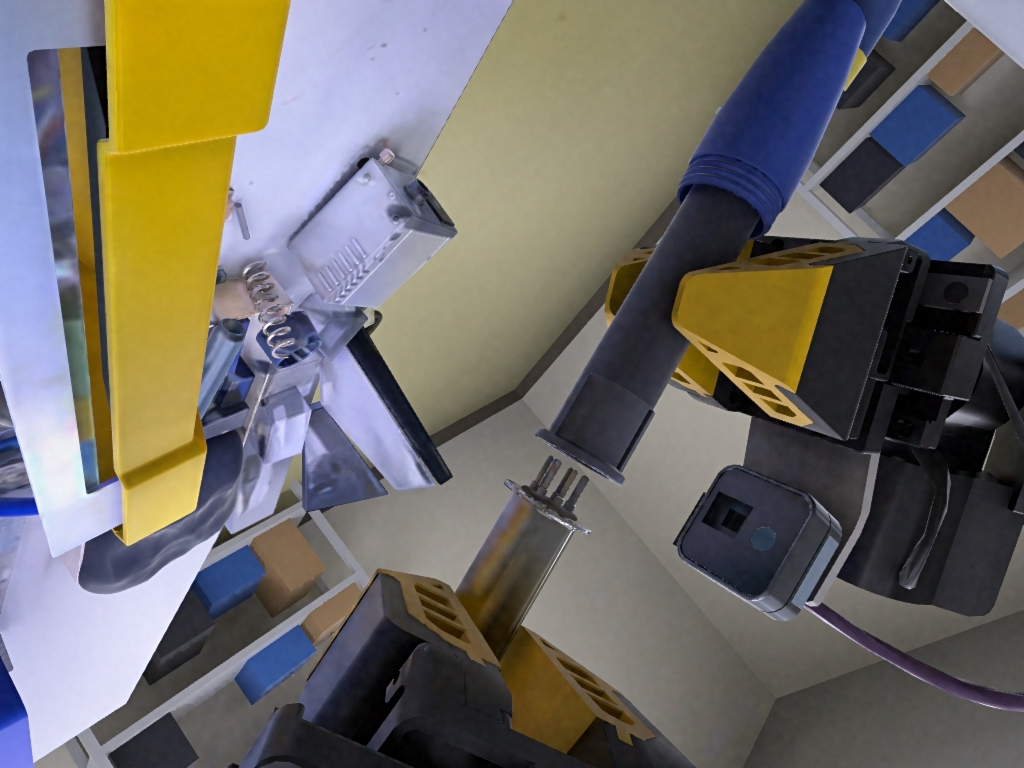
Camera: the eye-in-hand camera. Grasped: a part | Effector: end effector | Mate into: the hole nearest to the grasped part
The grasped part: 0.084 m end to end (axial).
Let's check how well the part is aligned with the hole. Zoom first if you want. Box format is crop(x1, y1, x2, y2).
crop(430, 400, 660, 630)
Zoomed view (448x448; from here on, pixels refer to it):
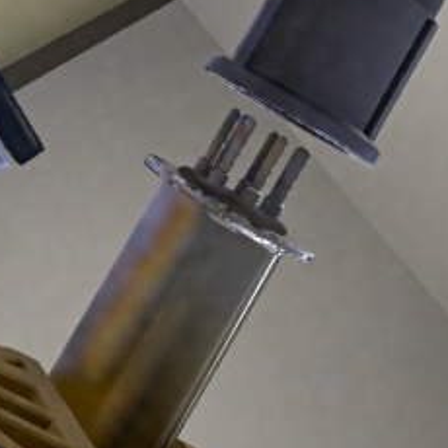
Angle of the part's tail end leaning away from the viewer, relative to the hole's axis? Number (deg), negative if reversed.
1
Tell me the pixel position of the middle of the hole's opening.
(287, 117)
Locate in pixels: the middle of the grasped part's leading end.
(273, 130)
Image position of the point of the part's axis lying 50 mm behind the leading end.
(101, 425)
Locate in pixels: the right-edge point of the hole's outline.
(348, 153)
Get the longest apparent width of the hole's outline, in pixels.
139 px
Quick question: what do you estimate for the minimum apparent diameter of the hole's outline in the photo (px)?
5 px
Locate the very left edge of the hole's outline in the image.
(227, 82)
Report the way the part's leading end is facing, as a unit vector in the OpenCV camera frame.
[0.51, -0.86, 0.07]
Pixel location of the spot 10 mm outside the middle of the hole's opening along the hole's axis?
(254, 174)
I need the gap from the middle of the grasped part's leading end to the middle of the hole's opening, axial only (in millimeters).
2.9 mm
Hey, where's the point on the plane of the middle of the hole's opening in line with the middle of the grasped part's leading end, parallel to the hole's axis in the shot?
(283, 113)
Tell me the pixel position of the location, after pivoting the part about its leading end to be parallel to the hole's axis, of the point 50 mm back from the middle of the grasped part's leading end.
(100, 426)
